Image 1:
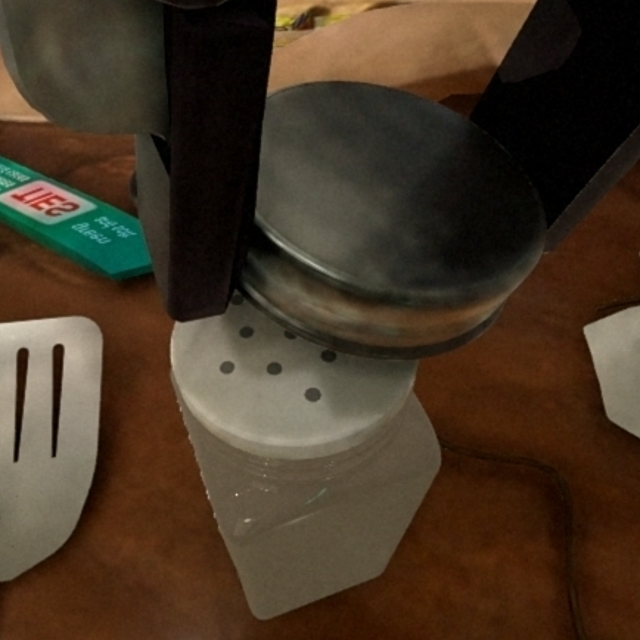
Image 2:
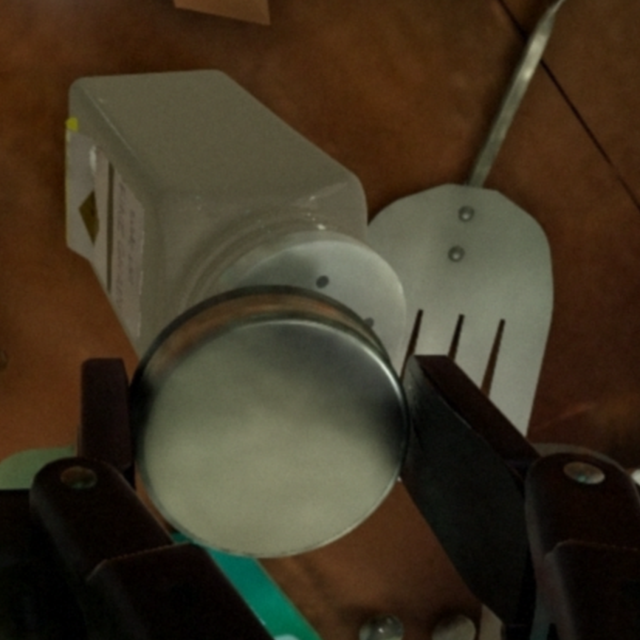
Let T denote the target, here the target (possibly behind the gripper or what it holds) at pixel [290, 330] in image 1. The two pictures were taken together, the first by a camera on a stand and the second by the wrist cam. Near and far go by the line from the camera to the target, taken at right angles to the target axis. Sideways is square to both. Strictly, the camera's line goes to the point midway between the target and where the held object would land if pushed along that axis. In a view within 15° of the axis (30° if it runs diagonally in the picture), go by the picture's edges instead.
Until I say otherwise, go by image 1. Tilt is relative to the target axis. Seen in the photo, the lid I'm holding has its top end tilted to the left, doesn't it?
No
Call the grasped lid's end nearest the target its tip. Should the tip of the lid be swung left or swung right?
It should be swung right.
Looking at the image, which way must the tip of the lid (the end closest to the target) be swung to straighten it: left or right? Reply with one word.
right
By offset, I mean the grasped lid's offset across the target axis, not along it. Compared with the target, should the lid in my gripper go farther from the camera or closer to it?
It should go closer to the camera.
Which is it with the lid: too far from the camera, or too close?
Too far from the camera, 9.8 mm.
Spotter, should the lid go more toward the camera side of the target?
Yes
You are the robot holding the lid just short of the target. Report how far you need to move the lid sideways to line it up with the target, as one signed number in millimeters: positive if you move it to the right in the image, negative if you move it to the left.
-9.3 mm
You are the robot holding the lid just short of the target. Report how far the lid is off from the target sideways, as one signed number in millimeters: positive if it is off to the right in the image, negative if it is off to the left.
+9.3 mm
